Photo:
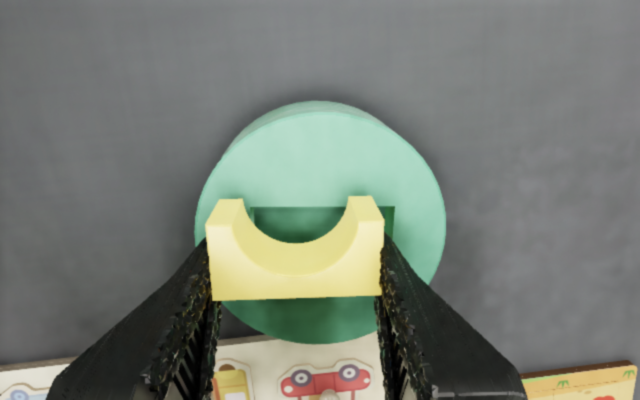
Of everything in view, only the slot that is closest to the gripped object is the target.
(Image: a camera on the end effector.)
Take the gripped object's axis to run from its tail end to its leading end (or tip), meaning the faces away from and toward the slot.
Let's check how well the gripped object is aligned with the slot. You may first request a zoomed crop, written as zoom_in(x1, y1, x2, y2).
zoom_in(90, 30, 460, 400)
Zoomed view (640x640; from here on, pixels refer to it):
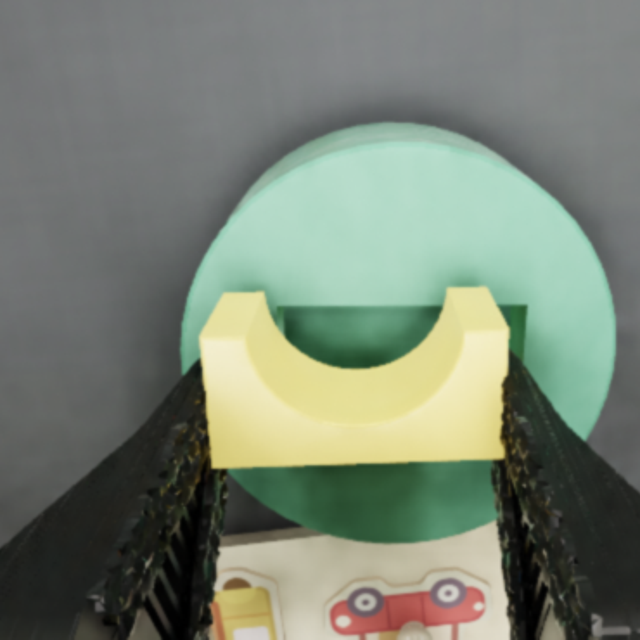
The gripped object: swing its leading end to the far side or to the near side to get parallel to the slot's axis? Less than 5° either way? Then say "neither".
neither
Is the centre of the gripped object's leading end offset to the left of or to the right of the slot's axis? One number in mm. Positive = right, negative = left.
-10.0
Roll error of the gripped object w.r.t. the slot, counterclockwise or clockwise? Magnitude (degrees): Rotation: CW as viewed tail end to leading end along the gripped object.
Counterclockwise, 1°
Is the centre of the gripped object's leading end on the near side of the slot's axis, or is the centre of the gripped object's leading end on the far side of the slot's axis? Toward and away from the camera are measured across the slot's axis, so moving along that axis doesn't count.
Near side
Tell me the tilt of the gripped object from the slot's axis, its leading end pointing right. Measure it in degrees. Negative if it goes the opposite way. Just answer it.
1
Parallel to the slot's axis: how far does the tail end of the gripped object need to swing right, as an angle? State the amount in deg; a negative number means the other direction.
1
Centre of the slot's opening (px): [402, 362]
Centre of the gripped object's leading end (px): [357, 346]
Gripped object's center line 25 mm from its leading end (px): [357, 393]
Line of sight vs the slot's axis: 24°
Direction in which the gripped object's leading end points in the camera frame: [-0.05, -0.30, 0.95]
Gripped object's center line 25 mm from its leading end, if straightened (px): [359, 395]
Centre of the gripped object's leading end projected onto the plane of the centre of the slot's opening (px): [357, 332]
